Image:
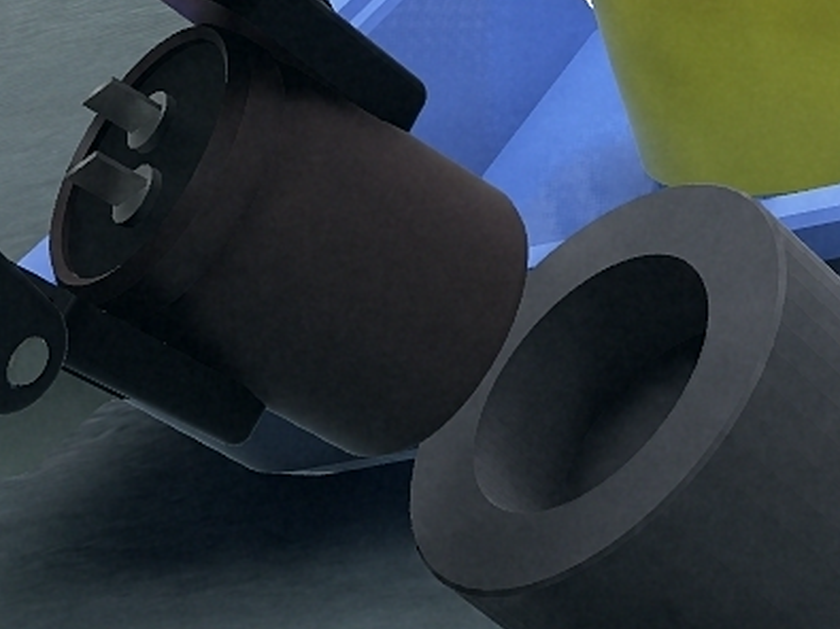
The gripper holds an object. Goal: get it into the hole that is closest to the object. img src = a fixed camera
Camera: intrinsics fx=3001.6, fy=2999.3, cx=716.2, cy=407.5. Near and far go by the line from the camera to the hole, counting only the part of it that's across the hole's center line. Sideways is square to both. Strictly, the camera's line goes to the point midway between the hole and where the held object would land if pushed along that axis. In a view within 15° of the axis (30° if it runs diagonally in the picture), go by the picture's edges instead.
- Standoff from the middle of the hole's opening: 18 mm
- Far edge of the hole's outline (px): (527, 332)
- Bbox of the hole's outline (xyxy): [473, 254, 708, 513]
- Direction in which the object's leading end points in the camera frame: [0.71, 0.43, 0.56]
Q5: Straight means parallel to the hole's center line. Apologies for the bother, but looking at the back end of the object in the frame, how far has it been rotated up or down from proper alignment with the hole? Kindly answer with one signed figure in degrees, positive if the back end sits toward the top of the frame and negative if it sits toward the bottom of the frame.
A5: -8.2°
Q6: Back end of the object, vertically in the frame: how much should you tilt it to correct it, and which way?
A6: 8.2°, up
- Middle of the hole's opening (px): (588, 381)
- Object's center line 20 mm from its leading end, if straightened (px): (301, 218)
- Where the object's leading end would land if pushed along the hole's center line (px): (538, 413)
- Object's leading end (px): (431, 325)
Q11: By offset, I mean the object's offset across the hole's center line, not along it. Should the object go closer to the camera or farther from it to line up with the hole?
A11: Closer
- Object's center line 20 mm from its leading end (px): (285, 241)
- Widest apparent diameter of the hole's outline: 310 px
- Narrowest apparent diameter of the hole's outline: 161 px
